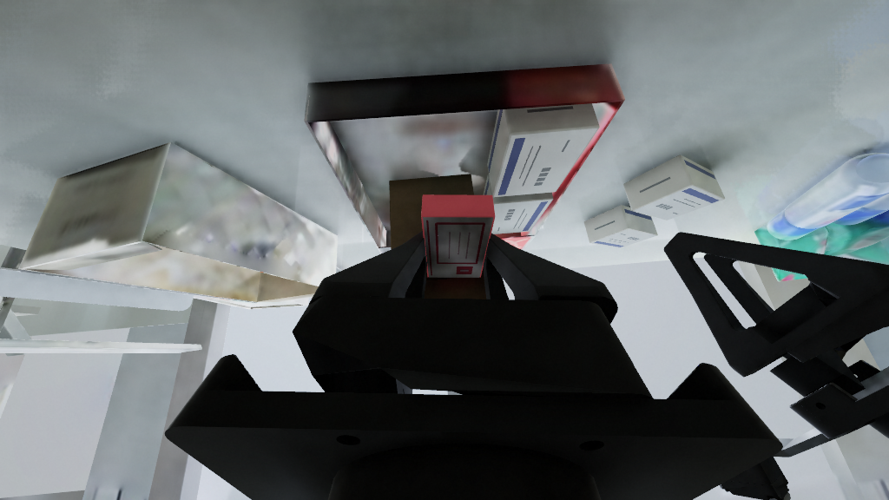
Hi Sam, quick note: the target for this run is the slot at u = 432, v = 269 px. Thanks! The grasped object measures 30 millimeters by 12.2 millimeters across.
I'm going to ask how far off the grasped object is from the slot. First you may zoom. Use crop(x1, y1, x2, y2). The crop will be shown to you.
crop(340, 170, 530, 360)
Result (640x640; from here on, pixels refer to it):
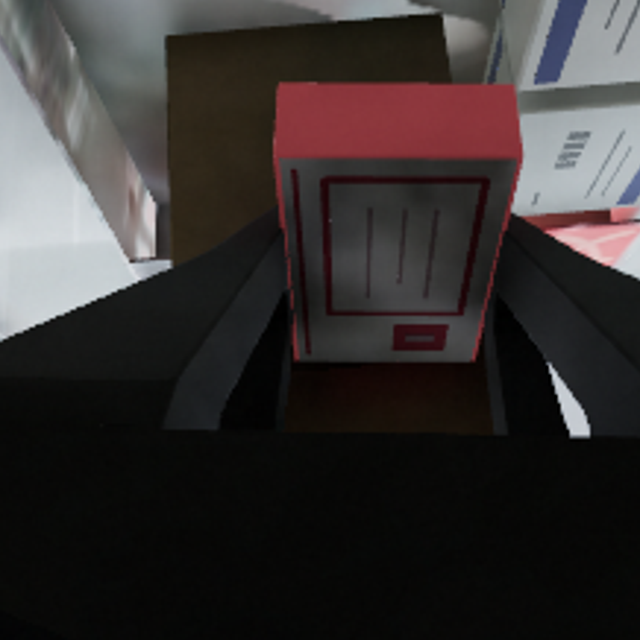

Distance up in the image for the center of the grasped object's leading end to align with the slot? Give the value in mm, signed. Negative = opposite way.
0

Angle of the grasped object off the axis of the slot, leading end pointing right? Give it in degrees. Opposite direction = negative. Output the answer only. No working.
-1

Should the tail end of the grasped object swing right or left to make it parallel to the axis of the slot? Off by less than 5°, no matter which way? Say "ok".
ok

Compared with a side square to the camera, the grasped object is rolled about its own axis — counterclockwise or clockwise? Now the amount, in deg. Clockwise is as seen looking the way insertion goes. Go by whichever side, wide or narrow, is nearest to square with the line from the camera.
counterclockwise, 4°

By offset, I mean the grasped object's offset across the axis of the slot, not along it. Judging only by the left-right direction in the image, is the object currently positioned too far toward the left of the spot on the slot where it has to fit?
No

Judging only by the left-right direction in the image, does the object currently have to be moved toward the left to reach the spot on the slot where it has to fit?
Yes

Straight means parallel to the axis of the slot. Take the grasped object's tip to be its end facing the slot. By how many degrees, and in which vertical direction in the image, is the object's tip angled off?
14° down

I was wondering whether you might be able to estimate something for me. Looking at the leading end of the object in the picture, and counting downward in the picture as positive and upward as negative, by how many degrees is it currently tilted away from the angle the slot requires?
+14°

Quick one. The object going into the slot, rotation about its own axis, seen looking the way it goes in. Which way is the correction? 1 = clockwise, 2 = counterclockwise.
2

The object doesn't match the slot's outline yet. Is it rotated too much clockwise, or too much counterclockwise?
It's rotated too much clockwise.
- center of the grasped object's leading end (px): (384, 330)
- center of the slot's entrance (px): (312, 334)
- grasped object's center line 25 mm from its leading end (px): (389, 247)
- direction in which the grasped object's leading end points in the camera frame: [0.00, 0.55, 0.84]
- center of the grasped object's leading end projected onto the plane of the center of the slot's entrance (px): (383, 337)
